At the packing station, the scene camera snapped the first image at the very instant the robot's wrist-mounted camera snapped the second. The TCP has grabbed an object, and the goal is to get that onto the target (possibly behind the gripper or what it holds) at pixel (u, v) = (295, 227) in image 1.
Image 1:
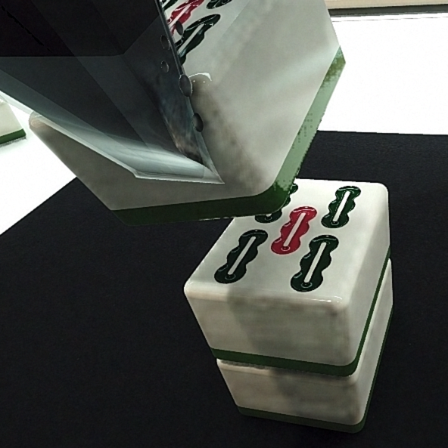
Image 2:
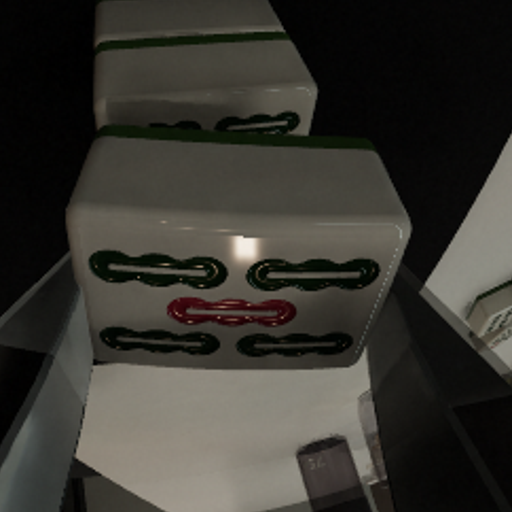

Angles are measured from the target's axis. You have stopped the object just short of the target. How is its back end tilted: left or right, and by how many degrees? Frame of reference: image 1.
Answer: Left, 16°
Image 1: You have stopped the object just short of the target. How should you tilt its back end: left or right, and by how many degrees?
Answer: Right, 16°
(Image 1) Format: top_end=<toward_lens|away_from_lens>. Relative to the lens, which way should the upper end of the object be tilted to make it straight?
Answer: top_end=away_from_lens
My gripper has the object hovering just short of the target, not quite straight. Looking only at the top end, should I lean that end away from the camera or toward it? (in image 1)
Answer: Away from the camera.
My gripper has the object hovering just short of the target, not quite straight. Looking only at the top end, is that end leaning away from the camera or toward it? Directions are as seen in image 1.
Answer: Toward the camera.
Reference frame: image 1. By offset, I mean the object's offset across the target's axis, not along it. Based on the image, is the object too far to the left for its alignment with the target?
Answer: Yes
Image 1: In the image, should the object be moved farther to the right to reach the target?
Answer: Yes
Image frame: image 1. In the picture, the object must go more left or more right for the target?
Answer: More right
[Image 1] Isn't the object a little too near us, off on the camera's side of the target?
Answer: No
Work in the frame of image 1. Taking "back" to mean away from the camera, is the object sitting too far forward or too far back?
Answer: too far back
